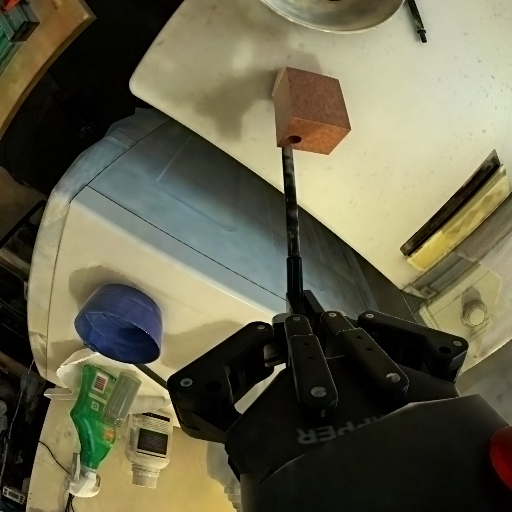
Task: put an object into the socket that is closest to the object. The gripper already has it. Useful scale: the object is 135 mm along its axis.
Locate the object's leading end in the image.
[286, 147]

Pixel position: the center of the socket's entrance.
[294, 139]

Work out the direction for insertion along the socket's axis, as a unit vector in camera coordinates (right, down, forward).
[-0.01, -0.99, 0.16]

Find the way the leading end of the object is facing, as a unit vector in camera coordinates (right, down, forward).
[-0.02, -0.99, 0.16]

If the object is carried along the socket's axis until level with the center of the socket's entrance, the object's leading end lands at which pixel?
[286, 143]

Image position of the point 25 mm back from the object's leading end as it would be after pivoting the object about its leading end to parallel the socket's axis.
[288, 176]

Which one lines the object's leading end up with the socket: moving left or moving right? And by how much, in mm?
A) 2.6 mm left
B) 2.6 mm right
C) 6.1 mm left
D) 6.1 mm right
D

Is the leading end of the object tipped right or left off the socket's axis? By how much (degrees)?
1 degree left

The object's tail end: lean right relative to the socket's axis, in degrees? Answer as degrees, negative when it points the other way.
1

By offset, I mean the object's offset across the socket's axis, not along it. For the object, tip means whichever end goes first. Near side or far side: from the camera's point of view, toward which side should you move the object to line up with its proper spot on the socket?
Near side

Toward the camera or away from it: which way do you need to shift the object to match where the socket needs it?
Toward
